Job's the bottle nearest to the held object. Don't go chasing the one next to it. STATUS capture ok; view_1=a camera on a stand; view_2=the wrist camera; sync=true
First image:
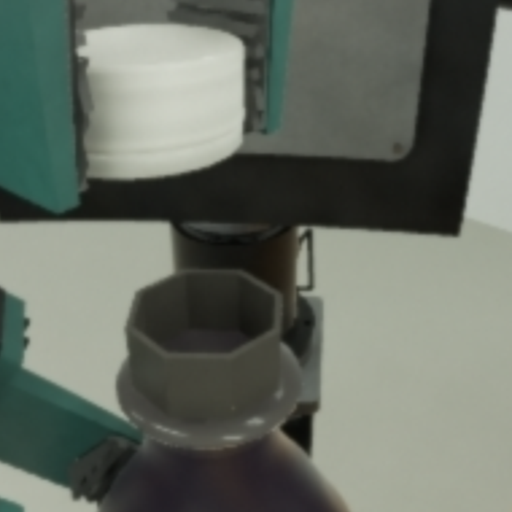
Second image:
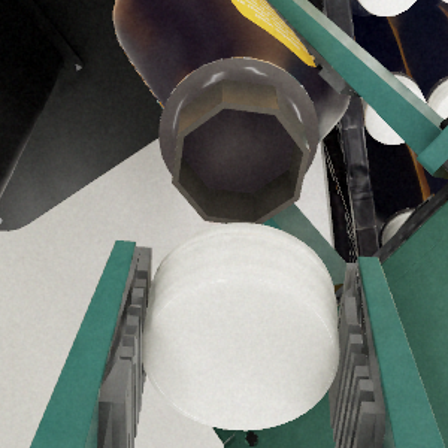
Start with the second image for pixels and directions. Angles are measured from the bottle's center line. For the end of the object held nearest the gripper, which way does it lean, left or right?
left
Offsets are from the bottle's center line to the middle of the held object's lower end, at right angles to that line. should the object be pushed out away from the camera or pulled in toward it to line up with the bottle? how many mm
pulled in toward the camera, 15 mm
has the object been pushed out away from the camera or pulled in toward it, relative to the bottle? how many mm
pushed out away from the camera, 15 mm
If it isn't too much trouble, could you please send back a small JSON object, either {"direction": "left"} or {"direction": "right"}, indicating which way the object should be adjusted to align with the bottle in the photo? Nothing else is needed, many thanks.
{"direction": "right"}
